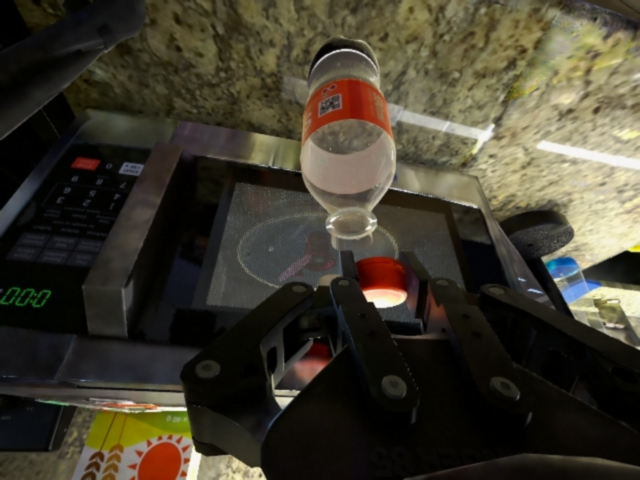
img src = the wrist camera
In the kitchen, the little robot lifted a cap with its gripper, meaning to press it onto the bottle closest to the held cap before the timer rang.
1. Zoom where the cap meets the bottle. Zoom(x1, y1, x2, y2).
zoom(250, 140, 450, 340)
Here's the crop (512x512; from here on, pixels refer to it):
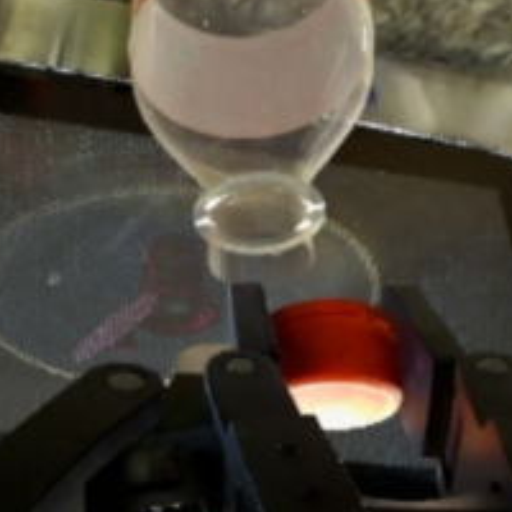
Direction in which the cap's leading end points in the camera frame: [0.03, -0.84, 0.54]
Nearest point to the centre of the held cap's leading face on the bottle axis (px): (265, 348)
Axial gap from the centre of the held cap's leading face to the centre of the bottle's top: 35.9 mm
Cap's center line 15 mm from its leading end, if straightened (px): (331, 398)
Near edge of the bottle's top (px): (253, 177)
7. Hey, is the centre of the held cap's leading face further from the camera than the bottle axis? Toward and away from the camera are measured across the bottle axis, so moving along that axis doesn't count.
No
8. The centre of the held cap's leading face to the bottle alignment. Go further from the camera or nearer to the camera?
Further
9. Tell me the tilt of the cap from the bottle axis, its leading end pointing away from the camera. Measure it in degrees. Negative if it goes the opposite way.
0
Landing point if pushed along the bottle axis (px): (310, 200)
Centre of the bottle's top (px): (258, 219)
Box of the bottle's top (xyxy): [192, 177, 324, 255]
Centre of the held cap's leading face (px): (324, 332)
